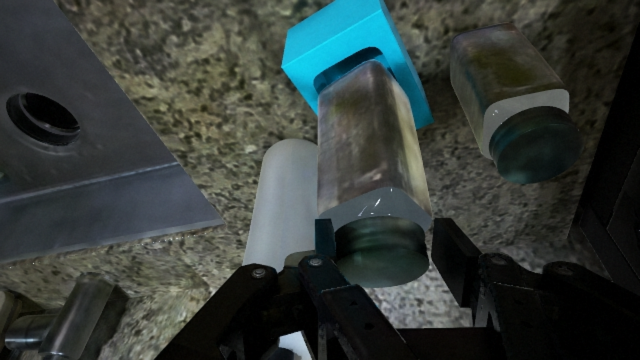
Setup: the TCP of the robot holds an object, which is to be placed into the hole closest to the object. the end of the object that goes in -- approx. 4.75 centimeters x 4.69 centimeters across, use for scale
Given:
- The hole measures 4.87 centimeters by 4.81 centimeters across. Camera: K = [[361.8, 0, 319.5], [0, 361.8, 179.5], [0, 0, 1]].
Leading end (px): (363, 96)
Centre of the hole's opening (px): (358, 90)
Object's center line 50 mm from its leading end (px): (371, 156)
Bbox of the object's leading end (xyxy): [313, 52, 412, 132]
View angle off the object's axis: 41°
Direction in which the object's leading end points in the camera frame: [-0.02, -0.80, 0.60]
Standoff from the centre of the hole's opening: 8.2 mm
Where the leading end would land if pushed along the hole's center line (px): (362, 89)
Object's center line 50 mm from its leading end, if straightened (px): (369, 148)

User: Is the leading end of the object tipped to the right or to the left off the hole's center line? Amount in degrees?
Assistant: 0°

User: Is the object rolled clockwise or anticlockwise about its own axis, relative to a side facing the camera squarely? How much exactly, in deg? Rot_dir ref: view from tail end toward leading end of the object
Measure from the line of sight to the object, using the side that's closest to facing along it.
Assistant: Anticlockwise, 28°

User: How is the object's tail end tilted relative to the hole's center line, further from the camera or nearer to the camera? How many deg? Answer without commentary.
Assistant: Further, 7°

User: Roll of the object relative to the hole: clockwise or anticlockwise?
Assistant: Anticlockwise
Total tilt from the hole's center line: 7°
